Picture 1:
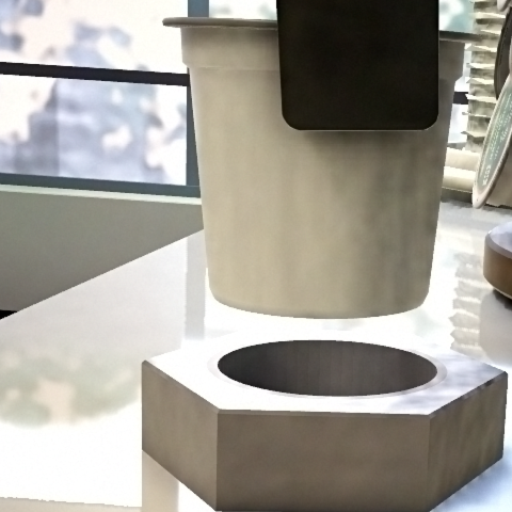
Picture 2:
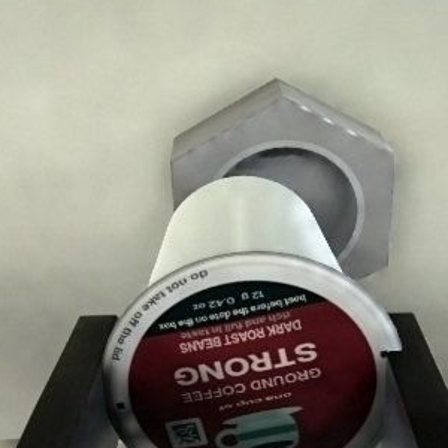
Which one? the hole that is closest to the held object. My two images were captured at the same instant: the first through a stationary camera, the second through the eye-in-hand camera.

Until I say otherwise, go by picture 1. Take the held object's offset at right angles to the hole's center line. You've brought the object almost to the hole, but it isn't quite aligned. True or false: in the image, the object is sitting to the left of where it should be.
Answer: True
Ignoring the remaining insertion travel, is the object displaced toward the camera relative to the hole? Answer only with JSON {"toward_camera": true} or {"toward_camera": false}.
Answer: {"toward_camera": true}
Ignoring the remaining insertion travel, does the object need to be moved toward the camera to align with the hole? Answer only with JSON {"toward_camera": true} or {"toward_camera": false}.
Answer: {"toward_camera": false}
